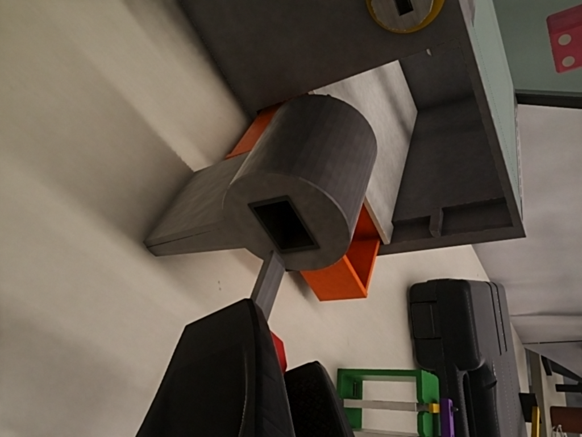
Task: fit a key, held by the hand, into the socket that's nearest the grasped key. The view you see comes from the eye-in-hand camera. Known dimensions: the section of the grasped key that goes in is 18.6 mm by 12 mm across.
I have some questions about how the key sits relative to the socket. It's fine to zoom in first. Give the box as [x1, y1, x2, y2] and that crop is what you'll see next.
[160, 160, 350, 350]
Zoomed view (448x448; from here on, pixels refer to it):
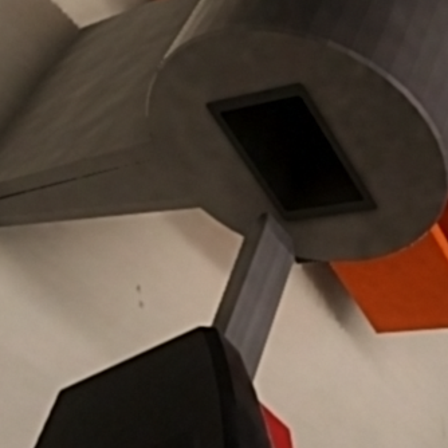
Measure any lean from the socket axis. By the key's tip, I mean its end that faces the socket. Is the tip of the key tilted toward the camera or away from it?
toward
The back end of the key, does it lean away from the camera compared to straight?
Yes
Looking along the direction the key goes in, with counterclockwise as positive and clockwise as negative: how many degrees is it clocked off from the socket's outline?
2°
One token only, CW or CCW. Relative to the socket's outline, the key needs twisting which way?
CW
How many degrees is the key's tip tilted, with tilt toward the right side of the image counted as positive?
-4°
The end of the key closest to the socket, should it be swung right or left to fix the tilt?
It should be swung right.
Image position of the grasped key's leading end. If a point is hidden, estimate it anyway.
[277, 225]
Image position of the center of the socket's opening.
[292, 156]
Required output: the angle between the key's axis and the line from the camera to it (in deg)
58
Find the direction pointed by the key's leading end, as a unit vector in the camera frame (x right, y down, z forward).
[0.27, -0.75, 0.60]
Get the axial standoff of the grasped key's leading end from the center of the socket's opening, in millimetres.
12.2
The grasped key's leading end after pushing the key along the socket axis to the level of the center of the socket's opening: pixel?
[305, 164]
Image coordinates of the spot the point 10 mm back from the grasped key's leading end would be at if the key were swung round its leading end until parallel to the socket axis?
[253, 281]
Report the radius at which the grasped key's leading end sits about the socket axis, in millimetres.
2.1
